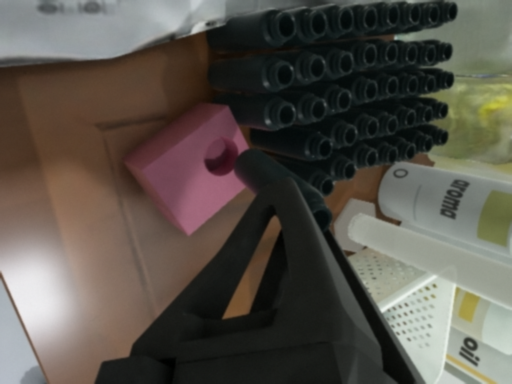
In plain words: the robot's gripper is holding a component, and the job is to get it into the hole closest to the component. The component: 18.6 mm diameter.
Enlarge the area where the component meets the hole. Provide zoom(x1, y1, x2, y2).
zoom(180, 80, 320, 220)
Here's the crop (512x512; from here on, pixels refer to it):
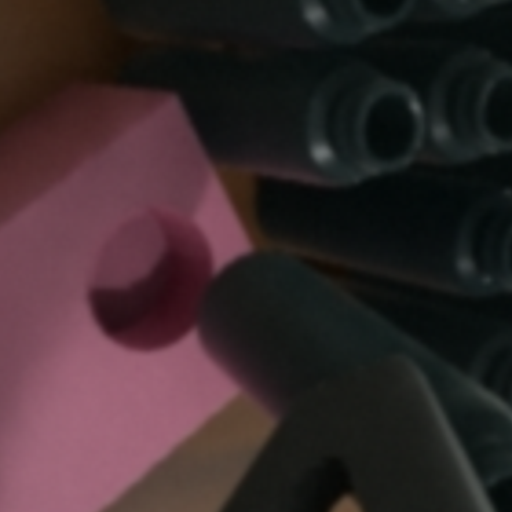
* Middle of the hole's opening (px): [152, 279]
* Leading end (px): [257, 313]
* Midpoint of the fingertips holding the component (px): [403, 430]
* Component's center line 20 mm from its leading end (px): [319, 364]
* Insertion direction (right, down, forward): [-0.59, -0.24, 0.77]
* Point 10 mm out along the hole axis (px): [187, 290]
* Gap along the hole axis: 28 mm
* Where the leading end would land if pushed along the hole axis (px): [152, 279]

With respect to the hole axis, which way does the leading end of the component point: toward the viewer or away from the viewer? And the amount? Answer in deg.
Away, 8.4°

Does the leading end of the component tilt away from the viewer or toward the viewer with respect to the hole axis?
Away

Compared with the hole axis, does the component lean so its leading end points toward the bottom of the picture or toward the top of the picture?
Up

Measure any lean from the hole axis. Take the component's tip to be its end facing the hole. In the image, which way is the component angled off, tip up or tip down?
Tip up
